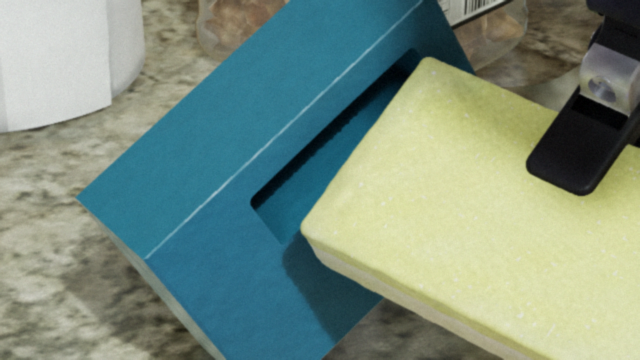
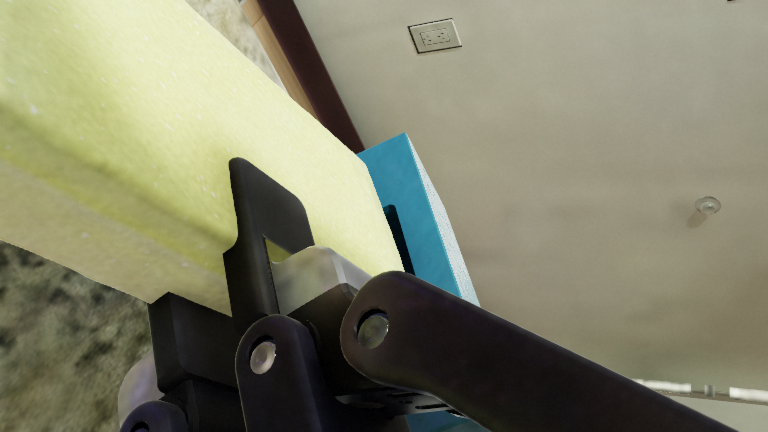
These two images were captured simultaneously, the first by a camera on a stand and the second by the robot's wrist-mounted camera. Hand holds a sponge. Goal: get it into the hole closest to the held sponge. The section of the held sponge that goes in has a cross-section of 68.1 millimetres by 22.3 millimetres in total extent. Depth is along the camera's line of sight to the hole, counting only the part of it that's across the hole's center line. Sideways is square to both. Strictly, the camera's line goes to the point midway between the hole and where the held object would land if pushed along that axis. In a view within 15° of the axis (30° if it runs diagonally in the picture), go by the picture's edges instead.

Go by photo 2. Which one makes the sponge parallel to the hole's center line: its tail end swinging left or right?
Right
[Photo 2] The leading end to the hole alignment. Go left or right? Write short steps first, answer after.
Leading end at [367, 270], hole at [379, 293]
Gap along the axis ≈ 11.5 mm
Pushed straight in, it lands at [384, 294]
Its miss has a component of 3.8 px right
Scale that way ≈ 3.46 px/mm
Offset = 3.8 / 3.46 = 1.1 mm
So: Left
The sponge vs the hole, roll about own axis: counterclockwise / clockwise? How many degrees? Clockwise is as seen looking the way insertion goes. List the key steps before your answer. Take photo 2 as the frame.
Across its leading end, its midline runs from [336, 288] to [400, 251]
Matched to the hole, that would run from [336, 288] to [400, 251]
So it's rolled about 0°
So: 0°
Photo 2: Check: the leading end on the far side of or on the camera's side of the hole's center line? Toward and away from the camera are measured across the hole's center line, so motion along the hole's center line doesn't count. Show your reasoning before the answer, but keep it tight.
Photo 2: leading end at [367, 270], hole at [379, 293]
Photo 1: leading end at [370, 156], hole at [347, 145]
Let g be the gap along the axis, d the offset away from photo 2's camera, and s the offset to the right in photo 2
s ≈ 1.1 mm
In photo 2 it looks 7.0 mm out along the axis: 0.7 g + 0.71 d = 7.0
In photo 1 it looks -1.4 mm across the axis (down is positive): 1.0 d = -1.4
Solving: g = 11.4 mm, d = -1.4 mm
So: Camera's side
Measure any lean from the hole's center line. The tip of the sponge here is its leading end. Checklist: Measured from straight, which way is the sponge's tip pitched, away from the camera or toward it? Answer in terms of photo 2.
The tip is pitched 9° away from the camera.
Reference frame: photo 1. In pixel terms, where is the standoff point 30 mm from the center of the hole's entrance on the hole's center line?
[407, 187]
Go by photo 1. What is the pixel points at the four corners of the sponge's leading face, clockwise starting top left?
[423, 51], [440, 92], [316, 260], [294, 224]
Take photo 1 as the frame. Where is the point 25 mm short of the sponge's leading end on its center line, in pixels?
[437, 187]
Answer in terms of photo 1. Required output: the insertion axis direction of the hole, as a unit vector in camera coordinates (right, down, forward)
[-0.57, -0.42, 0.71]
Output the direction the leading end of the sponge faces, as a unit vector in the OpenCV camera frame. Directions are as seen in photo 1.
[-0.77, -0.37, 0.52]
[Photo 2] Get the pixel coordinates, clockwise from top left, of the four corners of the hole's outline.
[330, 231], [395, 202], [443, 376], [358, 410]
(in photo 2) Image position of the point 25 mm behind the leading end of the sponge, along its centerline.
[315, 233]
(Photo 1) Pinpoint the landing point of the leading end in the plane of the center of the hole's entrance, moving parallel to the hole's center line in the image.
[347, 140]
